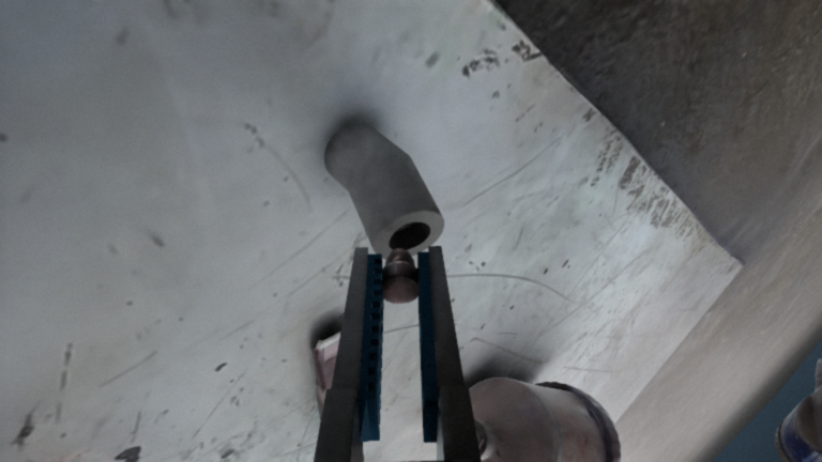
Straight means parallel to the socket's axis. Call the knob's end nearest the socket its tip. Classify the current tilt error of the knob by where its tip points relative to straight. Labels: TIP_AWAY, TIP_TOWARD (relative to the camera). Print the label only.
TIP_AWAY
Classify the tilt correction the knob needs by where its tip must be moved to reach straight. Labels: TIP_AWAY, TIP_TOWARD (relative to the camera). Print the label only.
TIP_TOWARD
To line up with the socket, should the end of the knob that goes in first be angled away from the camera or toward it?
toward
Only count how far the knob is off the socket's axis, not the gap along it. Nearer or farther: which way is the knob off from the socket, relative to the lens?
Nearer
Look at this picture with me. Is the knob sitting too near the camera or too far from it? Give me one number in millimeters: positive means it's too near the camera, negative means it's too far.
+9.6 mm
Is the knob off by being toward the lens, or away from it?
Toward the lens, 9.6 mm.
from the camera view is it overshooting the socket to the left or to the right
to the left
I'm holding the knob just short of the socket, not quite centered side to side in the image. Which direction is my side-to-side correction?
Rightward.
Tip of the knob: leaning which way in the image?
Right
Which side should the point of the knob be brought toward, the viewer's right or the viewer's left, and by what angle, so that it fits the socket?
The viewer's left, 15.6°
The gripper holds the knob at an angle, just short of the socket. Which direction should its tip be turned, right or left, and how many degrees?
Left, 15.6 degrees
